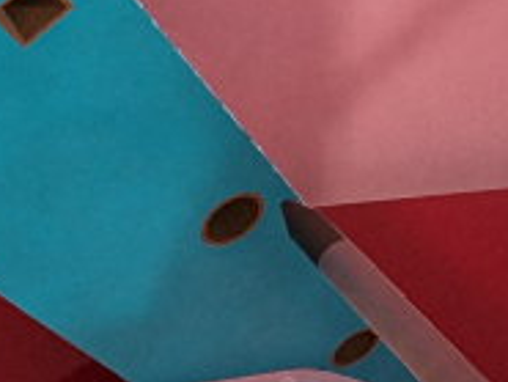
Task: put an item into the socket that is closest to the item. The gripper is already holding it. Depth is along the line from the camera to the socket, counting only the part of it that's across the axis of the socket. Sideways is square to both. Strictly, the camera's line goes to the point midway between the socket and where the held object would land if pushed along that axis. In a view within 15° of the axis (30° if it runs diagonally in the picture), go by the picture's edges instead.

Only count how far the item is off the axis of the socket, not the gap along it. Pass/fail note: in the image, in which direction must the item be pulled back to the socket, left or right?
Left

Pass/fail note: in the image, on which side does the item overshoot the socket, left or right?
Right

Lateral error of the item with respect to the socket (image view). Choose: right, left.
Right

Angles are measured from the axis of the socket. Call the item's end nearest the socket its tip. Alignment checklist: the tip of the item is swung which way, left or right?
left

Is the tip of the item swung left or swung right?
It's swung left.

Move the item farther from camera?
Yes
